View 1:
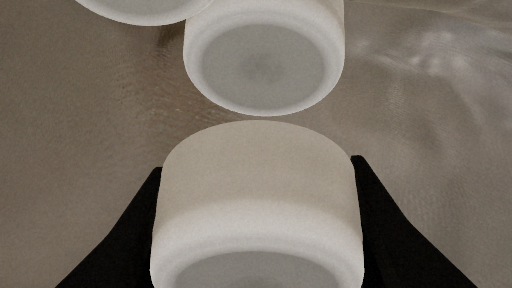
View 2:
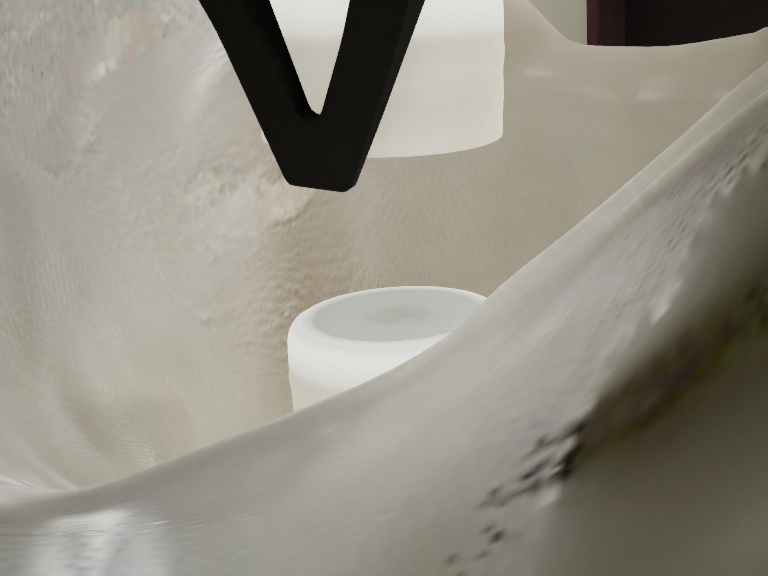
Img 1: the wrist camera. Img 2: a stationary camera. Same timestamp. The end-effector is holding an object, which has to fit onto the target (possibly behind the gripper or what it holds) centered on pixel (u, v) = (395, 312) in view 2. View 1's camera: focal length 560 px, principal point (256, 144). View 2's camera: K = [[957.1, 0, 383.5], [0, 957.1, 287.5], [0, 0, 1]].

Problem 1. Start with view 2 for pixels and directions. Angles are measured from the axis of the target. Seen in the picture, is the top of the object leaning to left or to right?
right
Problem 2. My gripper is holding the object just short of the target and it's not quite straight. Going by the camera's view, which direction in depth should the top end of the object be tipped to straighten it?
Away from the camera
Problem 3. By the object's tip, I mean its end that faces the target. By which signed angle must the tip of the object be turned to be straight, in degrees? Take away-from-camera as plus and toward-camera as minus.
-3°
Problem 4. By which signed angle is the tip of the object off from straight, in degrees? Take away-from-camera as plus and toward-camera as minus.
+3°
